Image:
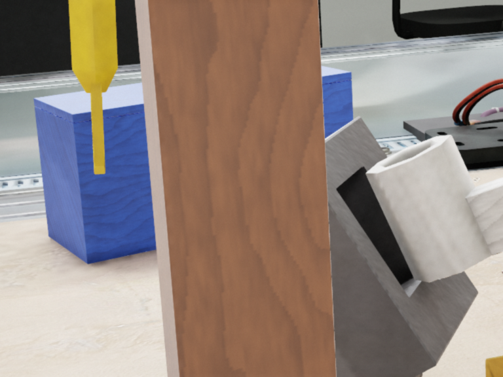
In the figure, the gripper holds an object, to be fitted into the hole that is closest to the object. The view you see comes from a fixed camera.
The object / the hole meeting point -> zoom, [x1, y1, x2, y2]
[233, 80, 503, 350]
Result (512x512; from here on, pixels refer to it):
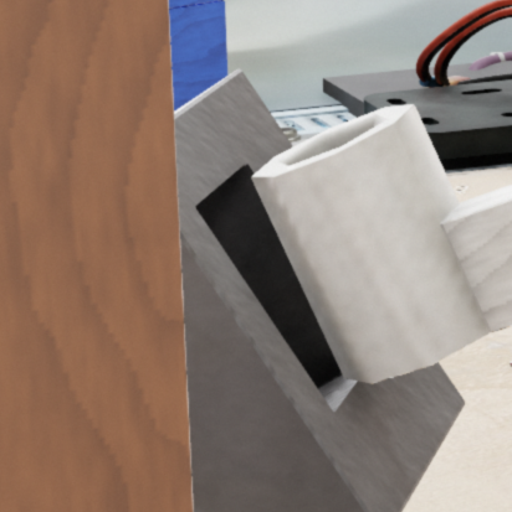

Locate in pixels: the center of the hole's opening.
x=288, y=283

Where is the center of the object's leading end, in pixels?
x=309, y=267

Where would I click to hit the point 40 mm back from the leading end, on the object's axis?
x=501, y=200

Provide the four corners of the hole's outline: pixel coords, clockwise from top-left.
x=194, y=206, x=246, y=162, x=376, y=354, x=334, y=412

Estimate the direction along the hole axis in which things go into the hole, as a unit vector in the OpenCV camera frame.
[-0.74, 0.50, 0.45]

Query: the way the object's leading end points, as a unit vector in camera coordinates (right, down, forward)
[-0.79, 0.31, 0.53]

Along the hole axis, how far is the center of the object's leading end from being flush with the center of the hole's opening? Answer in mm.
5.2 mm

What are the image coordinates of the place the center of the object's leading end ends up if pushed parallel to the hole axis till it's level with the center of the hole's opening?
x=286, y=280

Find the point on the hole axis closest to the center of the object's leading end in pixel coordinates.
x=311, y=270

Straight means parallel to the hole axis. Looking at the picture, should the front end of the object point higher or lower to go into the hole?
lower

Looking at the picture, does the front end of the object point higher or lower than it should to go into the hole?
higher

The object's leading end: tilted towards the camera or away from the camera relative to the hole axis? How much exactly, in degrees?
Away, 5°

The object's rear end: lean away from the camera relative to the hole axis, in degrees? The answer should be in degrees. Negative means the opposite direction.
-5

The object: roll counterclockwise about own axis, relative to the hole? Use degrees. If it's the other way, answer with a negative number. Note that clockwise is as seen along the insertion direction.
1

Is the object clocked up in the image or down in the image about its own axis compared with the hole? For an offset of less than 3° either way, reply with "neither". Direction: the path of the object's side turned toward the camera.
neither

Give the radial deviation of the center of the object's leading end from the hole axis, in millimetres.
0.7 mm
